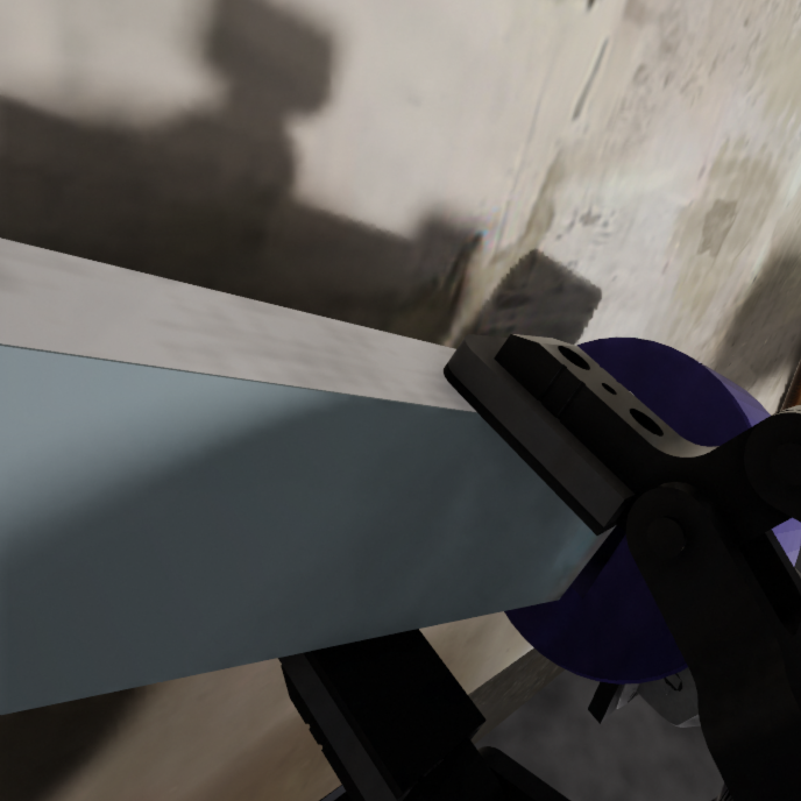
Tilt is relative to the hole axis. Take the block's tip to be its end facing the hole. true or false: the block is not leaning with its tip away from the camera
true
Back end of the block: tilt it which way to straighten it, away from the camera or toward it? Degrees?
Toward the camera, 8°
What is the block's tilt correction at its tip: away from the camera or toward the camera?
The tip needs 8° away from the camera.
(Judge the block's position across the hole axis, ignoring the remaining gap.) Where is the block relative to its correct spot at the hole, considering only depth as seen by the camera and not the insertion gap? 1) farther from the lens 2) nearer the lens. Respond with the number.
2
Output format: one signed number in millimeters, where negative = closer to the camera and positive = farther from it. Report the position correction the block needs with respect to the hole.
13.2
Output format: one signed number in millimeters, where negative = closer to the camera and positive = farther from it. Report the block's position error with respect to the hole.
-13.2
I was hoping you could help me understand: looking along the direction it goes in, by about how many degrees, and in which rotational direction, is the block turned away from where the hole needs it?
6° clockwise
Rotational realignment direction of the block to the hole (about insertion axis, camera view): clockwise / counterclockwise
counterclockwise
